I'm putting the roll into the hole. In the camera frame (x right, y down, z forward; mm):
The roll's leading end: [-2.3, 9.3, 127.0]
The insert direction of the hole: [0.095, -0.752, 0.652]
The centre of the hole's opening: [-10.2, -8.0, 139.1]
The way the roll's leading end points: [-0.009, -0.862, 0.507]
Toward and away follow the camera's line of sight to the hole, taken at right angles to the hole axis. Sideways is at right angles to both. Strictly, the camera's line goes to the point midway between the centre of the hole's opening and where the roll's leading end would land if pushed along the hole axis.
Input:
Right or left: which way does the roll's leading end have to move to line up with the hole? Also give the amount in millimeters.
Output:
left, 10 mm

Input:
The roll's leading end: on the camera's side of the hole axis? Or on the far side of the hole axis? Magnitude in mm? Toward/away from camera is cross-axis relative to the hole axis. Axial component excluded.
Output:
far side, 1 mm

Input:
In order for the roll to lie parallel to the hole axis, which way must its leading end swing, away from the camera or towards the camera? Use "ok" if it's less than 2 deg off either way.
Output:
away

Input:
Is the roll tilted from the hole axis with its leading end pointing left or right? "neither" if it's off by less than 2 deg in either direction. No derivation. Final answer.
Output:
left
